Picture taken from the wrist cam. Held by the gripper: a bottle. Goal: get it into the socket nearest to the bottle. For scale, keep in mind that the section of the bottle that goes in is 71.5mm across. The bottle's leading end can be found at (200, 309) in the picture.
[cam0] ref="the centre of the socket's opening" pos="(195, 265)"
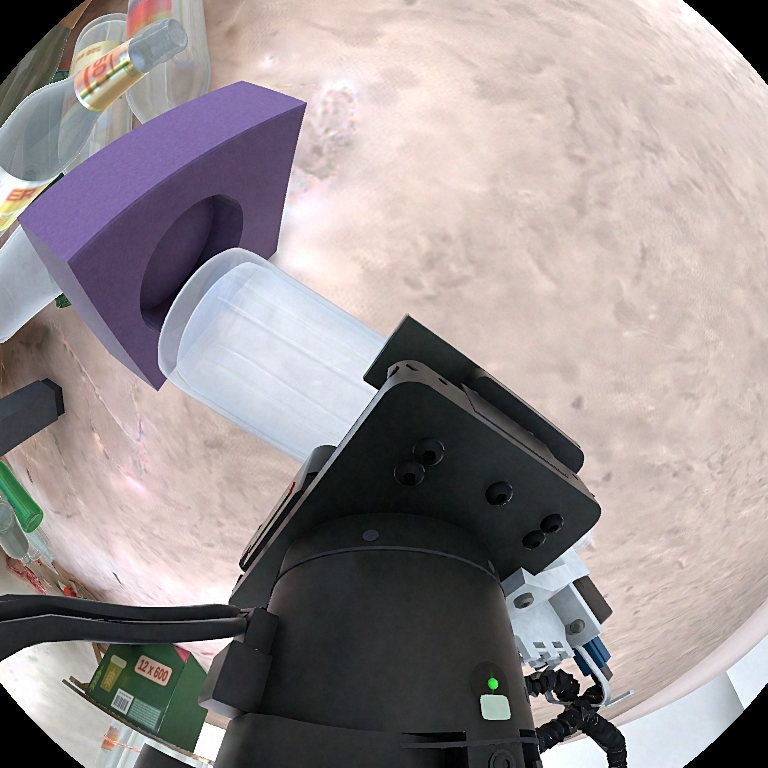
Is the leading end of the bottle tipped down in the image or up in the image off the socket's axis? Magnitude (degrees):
1° up
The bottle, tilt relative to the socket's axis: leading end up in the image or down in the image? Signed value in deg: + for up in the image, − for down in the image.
1
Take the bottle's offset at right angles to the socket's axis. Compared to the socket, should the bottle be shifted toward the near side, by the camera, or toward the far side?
Toward the near side, 3.0 mm.
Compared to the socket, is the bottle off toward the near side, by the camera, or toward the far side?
Toward the far side, 3.0 mm.
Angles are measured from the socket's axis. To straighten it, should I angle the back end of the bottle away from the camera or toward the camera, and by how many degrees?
Toward the camera, 4 degrees
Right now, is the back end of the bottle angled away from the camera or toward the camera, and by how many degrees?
Away from the camera, 4 degrees
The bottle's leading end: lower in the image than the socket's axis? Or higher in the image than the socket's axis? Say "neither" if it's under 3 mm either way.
lower
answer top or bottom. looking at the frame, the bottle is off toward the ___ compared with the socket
bottom
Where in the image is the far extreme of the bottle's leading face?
(219, 317)
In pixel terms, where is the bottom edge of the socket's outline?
(156, 332)
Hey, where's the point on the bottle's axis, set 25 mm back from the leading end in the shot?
(241, 336)
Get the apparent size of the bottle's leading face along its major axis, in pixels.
140
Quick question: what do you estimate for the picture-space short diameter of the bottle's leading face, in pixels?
49
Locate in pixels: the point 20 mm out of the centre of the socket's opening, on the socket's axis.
(226, 284)
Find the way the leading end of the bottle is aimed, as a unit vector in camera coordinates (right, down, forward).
[-0.82, -0.53, -0.21]
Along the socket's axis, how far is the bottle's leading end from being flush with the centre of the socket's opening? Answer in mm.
13.8 mm
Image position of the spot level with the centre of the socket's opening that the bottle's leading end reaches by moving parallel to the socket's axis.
(180, 296)
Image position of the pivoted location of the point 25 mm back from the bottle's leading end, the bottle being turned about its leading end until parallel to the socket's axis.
(241, 335)
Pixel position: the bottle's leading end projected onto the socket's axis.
(216, 278)
